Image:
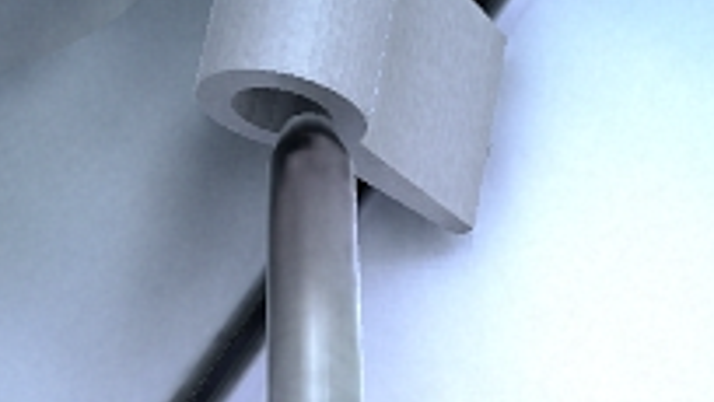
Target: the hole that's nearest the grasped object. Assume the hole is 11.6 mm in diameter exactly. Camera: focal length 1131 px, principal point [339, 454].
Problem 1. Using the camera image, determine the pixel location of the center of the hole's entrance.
[281, 112]
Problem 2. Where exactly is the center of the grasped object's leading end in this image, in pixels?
[309, 131]
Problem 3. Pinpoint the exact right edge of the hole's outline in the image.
[333, 124]
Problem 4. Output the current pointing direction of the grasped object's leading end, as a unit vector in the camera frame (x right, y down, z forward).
[-0.03, -0.91, 0.42]
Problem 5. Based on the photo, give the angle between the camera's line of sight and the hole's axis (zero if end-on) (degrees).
66 degrees
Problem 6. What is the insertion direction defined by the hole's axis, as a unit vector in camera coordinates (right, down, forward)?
[0.18, -0.97, 0.14]
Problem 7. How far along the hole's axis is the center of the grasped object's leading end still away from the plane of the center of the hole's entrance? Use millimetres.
1.5 mm
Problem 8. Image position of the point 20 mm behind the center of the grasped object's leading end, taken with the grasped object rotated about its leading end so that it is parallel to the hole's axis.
[275, 303]
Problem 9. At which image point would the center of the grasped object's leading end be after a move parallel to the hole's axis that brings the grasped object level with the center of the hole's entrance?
[312, 118]
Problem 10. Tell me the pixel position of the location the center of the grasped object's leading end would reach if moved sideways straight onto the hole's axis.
[279, 125]
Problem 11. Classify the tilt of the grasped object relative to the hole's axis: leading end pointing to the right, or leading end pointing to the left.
Left
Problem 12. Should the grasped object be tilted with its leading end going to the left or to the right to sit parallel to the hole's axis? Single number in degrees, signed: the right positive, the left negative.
9
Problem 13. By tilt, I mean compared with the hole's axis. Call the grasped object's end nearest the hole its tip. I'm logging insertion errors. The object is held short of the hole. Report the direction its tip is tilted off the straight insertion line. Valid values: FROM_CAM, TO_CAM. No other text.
FROM_CAM
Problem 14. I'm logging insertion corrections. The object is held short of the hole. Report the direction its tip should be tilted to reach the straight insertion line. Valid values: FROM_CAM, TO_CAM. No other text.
TO_CAM
